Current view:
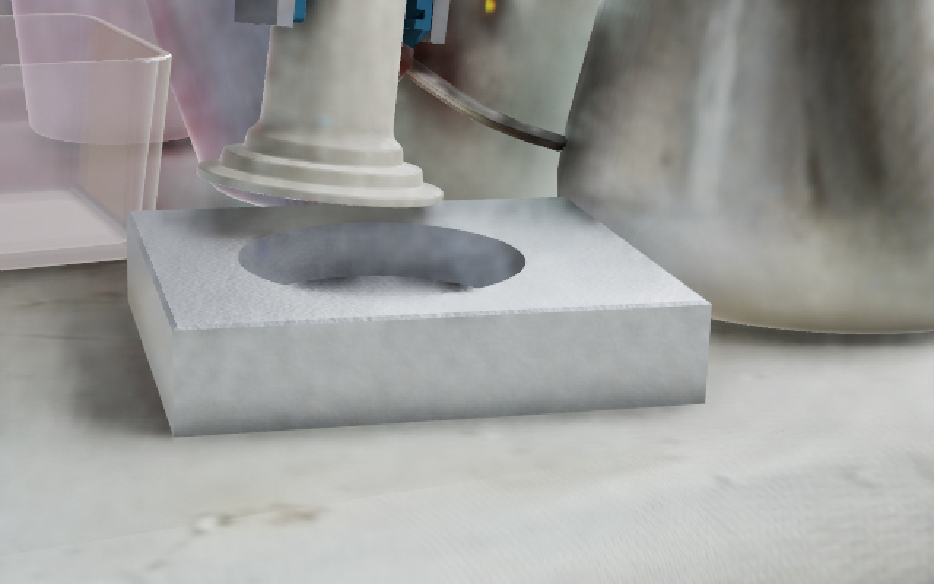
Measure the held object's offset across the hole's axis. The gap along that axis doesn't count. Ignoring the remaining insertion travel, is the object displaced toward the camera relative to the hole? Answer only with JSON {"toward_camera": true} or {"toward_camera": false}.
{"toward_camera": false}
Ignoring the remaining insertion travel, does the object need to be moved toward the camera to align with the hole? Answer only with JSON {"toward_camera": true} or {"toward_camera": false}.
{"toward_camera": true}
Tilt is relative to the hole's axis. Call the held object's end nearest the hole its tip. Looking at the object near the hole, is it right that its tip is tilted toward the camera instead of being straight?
Yes
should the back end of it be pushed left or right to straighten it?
left
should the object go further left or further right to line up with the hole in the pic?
further right
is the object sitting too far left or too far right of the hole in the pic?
too far left
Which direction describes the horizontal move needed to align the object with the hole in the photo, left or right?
Right
